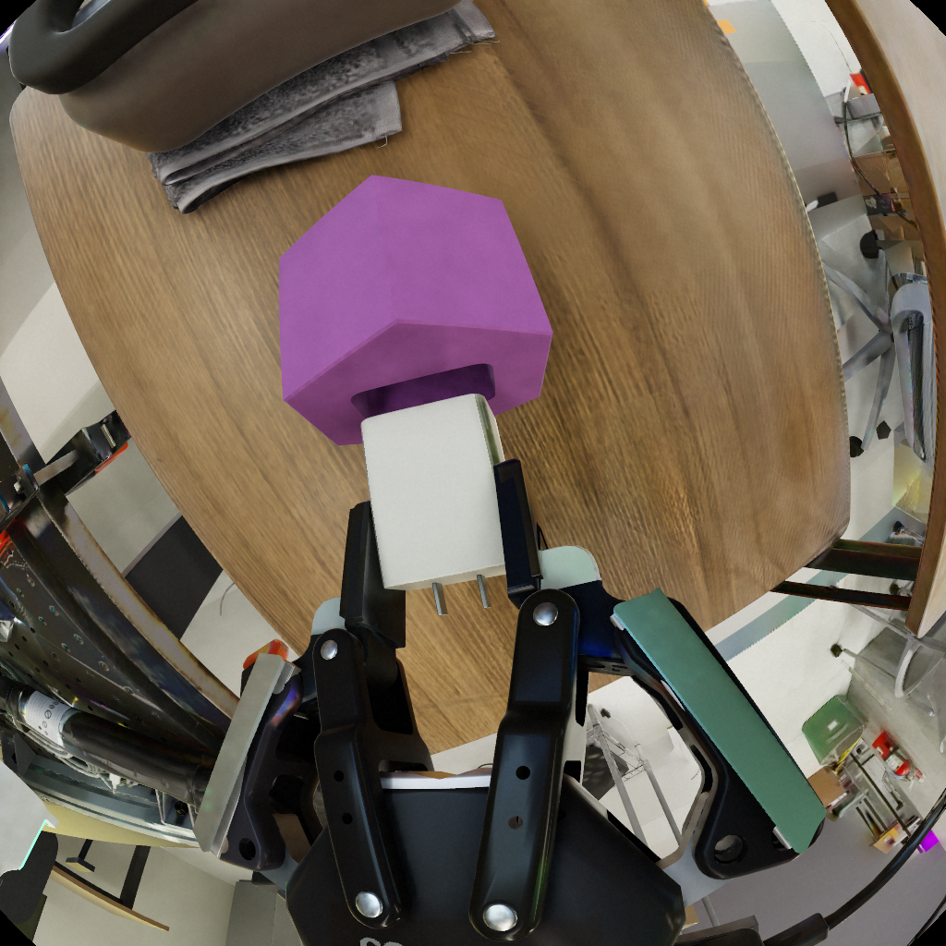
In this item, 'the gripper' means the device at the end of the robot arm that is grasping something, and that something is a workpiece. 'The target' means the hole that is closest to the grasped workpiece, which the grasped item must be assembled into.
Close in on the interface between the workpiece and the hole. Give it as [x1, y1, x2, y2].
[220, 240, 650, 670]
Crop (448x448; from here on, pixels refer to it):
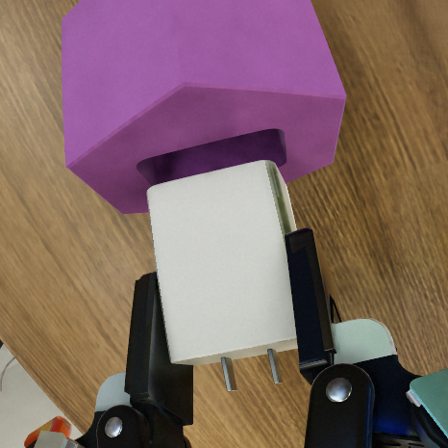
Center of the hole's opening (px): (215, 163)
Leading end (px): (218, 187)
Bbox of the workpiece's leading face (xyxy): [147, 155, 286, 216]
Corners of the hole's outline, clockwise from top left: (131, 162), (285, 124), (286, 165), (160, 196)
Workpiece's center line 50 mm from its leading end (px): (248, 360)
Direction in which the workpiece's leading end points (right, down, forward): [-0.18, -0.92, 0.33]
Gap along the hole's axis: 8 mm
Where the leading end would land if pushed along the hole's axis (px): (213, 164)
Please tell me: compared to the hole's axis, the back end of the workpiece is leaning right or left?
Left
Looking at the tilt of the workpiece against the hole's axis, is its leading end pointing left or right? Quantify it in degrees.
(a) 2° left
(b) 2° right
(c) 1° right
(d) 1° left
b
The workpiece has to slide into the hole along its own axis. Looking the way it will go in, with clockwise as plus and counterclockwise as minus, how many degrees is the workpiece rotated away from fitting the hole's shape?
-6°
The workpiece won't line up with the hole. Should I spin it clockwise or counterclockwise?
Spin it 6° clockwise.
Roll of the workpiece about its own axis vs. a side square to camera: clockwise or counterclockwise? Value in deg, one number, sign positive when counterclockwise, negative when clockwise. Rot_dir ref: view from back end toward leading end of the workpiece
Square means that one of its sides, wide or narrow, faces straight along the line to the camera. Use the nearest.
12
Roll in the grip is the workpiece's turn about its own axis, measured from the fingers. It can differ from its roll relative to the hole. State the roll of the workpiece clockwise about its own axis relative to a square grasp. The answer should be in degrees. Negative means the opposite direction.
6
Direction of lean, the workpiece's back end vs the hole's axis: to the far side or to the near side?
Near side
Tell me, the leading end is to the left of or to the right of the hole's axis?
Left
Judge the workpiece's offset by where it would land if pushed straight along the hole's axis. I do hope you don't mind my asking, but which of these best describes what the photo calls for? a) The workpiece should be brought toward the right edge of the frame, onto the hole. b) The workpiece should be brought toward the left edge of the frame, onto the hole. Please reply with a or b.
a
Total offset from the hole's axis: 1 mm
